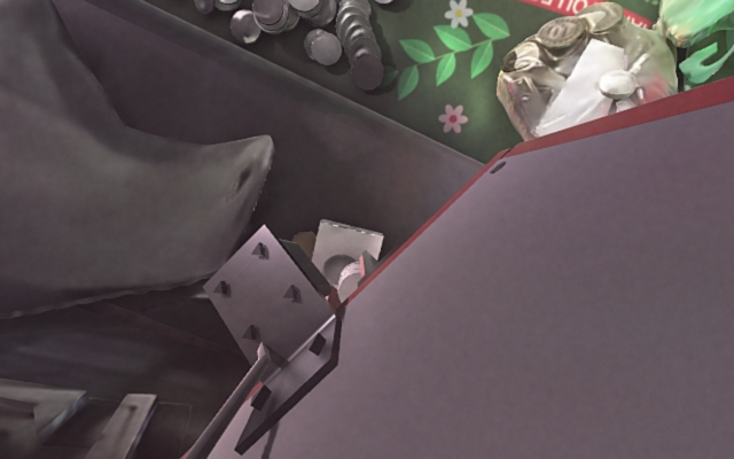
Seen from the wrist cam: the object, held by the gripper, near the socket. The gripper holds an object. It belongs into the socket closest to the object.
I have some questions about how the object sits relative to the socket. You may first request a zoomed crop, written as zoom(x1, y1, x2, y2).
zoom(310, 210, 440, 340)
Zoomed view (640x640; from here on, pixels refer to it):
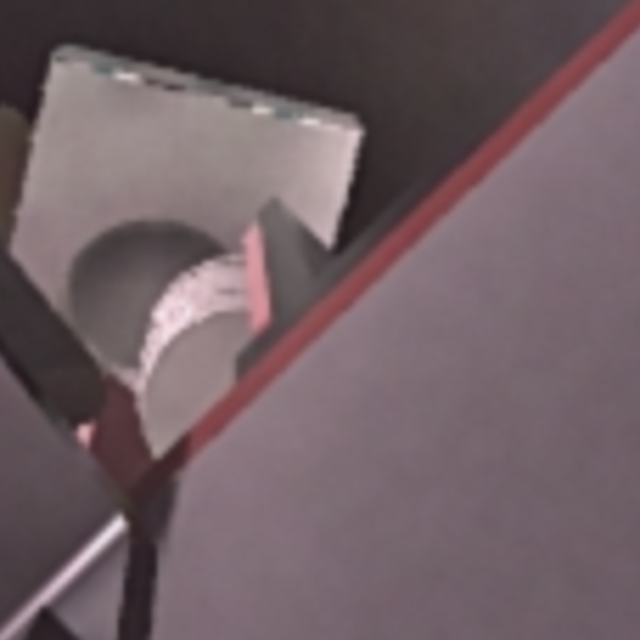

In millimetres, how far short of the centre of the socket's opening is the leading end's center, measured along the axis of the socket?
Unclear from this far: probably 0 to 14 mm. A closer look would help.

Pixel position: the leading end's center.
(238, 345)

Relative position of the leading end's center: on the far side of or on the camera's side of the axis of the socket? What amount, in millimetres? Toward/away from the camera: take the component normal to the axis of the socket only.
0.8 mm to the far side

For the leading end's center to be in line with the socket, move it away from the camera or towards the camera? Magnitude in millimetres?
0.8 mm towards

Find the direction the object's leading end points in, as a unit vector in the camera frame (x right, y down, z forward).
[-0.04, -0.14, 0.99]

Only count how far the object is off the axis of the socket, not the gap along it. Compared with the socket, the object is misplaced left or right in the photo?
Right

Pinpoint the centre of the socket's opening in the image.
(152, 312)
